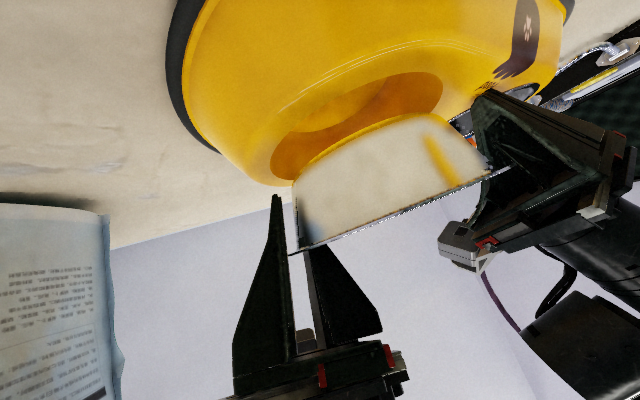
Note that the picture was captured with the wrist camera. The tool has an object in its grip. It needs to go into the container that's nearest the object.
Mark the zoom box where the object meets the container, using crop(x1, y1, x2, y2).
crop(170, 0, 550, 380)
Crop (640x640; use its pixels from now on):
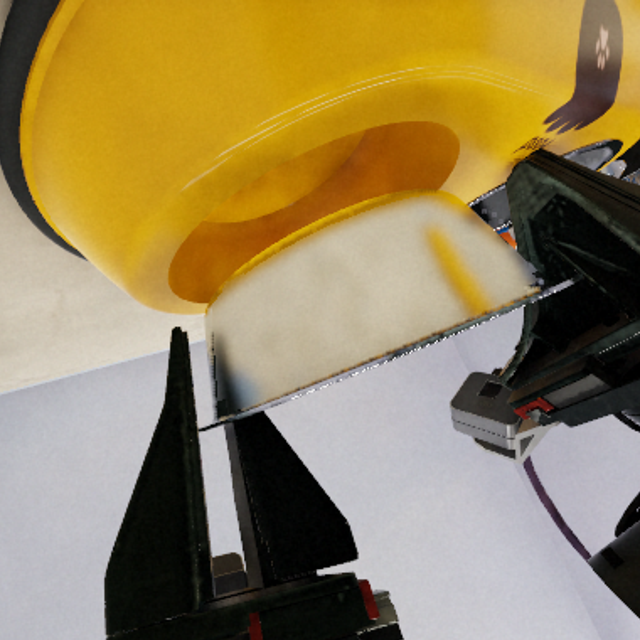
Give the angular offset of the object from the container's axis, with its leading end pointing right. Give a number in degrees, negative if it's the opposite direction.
0
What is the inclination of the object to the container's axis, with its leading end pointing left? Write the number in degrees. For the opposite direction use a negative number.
0
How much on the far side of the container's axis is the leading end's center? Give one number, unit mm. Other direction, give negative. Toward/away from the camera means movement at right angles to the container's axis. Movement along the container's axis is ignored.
-10.9
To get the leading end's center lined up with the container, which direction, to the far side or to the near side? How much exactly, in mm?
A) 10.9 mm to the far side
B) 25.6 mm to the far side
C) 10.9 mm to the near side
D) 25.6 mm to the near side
A
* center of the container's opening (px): x=307, y=240
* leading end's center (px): x=319, y=265
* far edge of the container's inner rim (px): x=322, y=272
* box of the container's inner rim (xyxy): [167, 121, 459, 303]
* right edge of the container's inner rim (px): x=455, y=166
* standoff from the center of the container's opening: 15.7 mm
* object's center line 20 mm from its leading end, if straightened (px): x=339, y=310
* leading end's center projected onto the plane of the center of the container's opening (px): x=304, y=231
